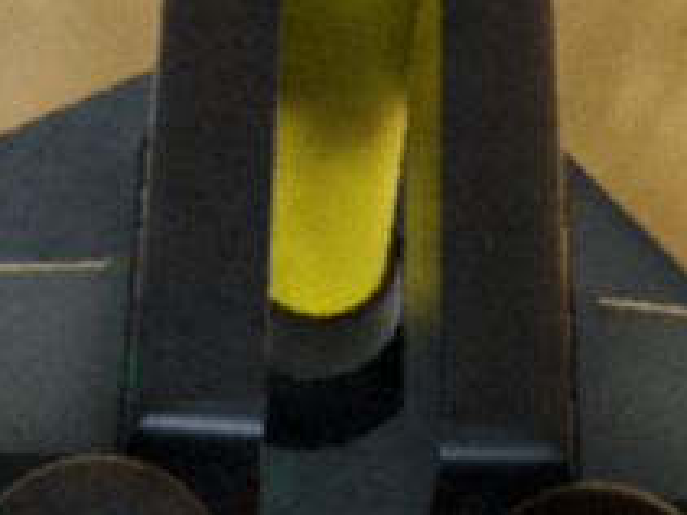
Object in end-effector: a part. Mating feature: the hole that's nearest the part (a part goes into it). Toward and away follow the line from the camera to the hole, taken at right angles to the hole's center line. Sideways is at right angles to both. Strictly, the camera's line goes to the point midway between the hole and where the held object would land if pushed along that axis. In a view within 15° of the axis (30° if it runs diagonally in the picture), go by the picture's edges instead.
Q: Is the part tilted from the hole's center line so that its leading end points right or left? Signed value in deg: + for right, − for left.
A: -13
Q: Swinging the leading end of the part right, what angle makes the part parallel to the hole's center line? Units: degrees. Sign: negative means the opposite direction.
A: +13
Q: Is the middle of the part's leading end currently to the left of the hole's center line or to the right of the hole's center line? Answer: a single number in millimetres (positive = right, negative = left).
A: 0
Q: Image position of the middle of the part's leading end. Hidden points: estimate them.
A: [311, 307]
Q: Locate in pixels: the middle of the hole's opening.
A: [313, 326]
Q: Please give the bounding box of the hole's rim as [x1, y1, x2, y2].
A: [188, 209, 440, 450]
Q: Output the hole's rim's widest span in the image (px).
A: 257 px
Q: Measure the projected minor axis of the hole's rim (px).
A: 233 px
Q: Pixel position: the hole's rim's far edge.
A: [264, 223]
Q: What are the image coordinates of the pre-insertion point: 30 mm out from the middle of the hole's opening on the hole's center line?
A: [221, 134]
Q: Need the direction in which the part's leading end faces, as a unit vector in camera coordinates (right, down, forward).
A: [-0.03, 0.60, 0.80]
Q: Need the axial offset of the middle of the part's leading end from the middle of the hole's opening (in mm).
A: 3 mm
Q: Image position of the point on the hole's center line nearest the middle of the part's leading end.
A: [305, 309]
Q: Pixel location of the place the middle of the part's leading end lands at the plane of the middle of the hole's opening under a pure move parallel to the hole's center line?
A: [319, 324]
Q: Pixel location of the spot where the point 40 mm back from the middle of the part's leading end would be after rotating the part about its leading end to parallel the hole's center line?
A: [180, 29]
